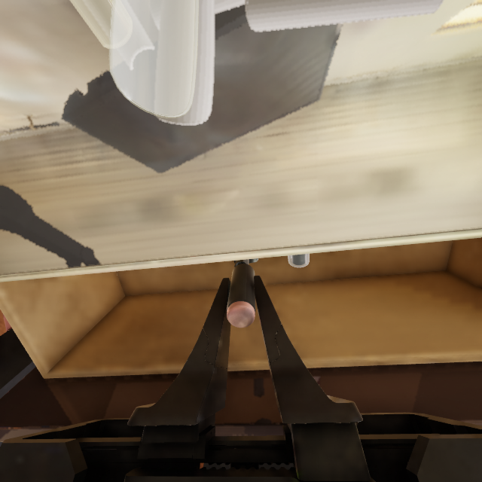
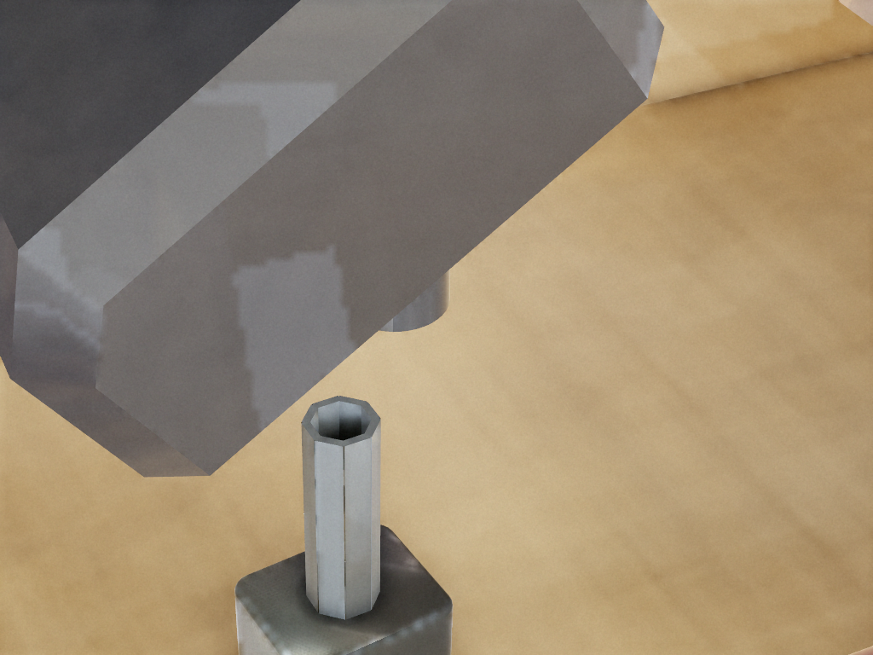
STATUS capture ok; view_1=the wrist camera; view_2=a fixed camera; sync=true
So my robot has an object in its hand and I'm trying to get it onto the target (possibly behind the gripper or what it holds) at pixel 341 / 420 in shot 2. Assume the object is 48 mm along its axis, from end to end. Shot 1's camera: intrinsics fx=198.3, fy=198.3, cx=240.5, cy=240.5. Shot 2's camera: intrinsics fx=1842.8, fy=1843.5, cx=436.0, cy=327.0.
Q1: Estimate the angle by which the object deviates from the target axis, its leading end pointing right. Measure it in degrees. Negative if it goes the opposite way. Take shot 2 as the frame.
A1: 1
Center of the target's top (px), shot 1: [241, 267]
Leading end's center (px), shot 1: [243, 273]
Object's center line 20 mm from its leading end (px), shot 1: [242, 288]
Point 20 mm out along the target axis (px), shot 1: [240, 279]
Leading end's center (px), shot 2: [394, 297]
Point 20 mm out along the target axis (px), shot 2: [339, 322]
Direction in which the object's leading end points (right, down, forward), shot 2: [-0.01, 0.79, 0.62]
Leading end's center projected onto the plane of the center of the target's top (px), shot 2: [393, 422]
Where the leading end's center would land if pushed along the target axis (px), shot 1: [244, 259]
